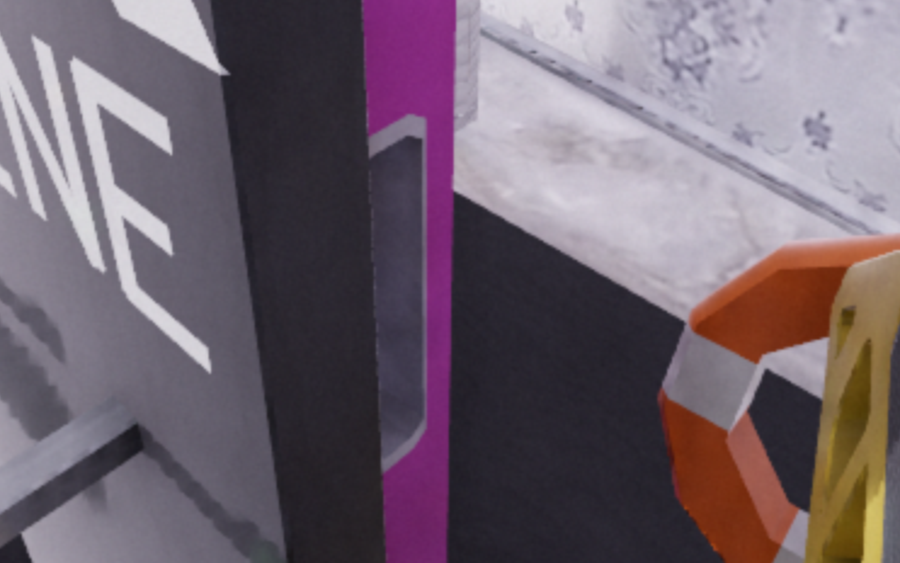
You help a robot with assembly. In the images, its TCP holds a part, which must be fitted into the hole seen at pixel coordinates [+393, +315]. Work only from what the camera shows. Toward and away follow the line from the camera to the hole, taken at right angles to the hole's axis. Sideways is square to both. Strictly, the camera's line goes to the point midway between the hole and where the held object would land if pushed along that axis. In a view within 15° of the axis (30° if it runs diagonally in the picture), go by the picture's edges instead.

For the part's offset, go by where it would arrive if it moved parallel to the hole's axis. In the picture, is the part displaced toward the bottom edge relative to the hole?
No

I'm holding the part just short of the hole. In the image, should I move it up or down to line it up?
down

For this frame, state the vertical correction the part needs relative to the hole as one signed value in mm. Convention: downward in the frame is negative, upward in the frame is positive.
-14.7 mm

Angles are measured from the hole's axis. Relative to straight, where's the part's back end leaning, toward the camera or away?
It's leaning away from the camera.

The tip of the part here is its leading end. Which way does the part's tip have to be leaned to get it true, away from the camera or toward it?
Away

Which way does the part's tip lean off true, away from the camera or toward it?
Toward

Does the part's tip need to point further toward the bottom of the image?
No

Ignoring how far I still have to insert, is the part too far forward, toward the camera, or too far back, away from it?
It's too far back.
